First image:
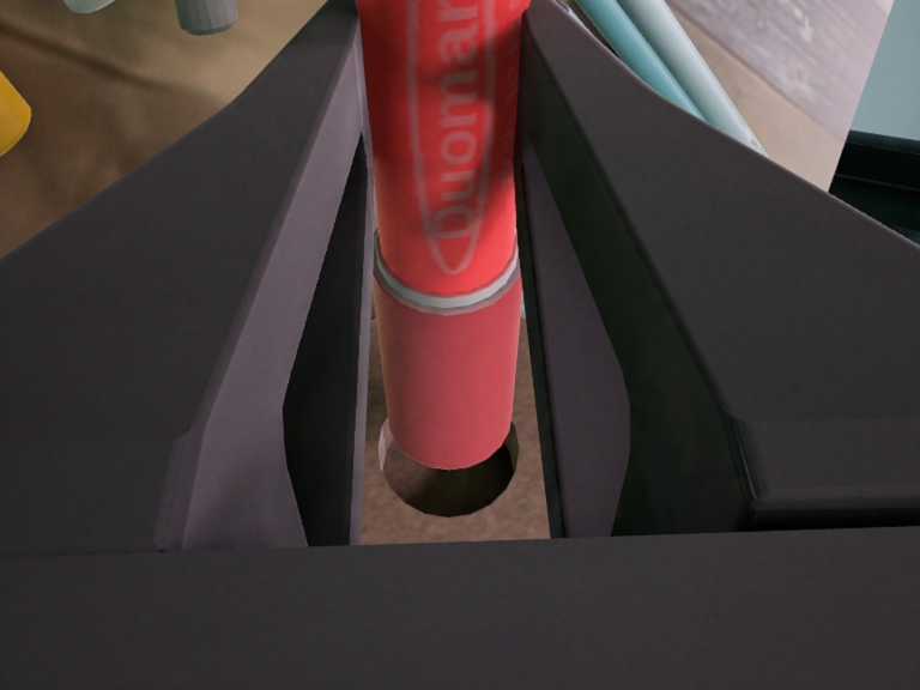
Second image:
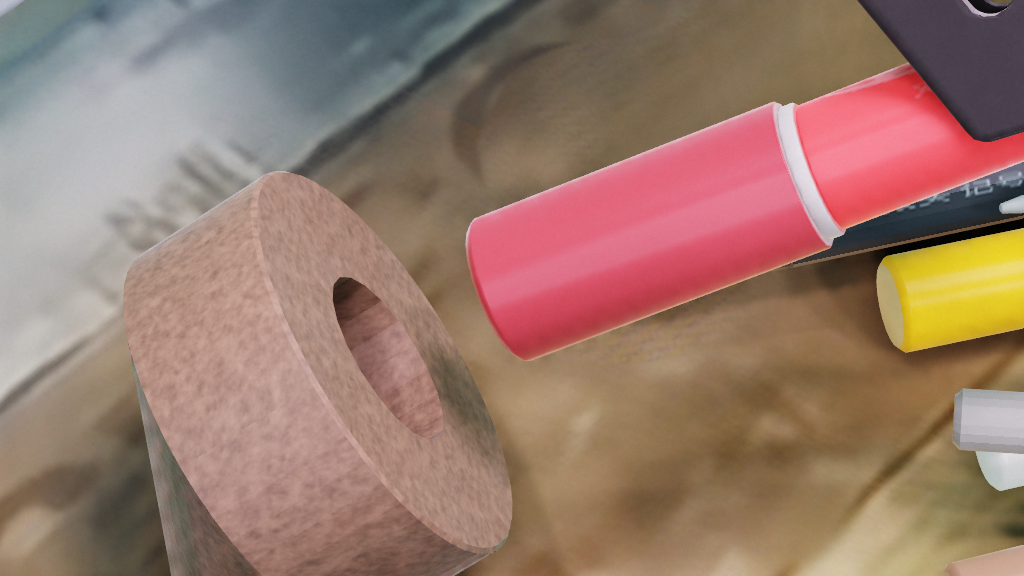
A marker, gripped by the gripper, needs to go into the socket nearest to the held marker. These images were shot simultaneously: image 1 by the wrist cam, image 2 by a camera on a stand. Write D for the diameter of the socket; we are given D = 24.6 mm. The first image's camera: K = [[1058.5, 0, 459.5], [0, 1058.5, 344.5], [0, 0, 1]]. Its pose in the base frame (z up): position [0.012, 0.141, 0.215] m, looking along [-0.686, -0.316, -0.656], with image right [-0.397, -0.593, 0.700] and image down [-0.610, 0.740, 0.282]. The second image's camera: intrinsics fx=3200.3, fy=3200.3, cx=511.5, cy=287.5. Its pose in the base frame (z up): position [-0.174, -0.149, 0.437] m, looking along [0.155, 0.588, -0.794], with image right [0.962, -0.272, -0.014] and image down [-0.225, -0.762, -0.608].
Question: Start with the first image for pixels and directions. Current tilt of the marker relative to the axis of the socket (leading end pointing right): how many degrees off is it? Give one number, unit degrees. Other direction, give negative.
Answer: 1
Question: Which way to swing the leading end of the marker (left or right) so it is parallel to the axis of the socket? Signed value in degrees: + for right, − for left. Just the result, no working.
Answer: -1
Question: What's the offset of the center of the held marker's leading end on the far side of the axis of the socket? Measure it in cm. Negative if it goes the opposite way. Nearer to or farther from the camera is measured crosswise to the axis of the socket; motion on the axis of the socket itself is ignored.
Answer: 0.01
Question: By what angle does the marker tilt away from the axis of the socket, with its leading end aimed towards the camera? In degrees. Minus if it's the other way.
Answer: 10
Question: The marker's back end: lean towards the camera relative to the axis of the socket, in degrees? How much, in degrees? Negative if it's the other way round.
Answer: -10
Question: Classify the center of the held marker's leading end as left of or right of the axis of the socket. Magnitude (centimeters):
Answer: Right, 0.01 cm
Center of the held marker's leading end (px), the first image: [449, 416]
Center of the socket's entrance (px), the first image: [448, 447]
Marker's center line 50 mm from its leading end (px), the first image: [446, 218]
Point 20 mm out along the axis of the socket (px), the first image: [449, 411]
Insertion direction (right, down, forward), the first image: [-0.02, 0.38, 0.92]
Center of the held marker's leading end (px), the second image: [495, 292]
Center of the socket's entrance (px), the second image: [388, 357]
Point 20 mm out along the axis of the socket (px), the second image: [512, 281]
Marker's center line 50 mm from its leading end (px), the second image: [851, 155]
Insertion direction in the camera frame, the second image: [-0.82, 0.50, 0.27]
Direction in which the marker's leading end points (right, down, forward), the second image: [-0.90, 0.35, 0.26]
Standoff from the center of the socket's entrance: 1.72 cm
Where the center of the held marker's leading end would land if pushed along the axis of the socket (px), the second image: [388, 358]
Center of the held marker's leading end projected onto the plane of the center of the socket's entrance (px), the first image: [448, 447]
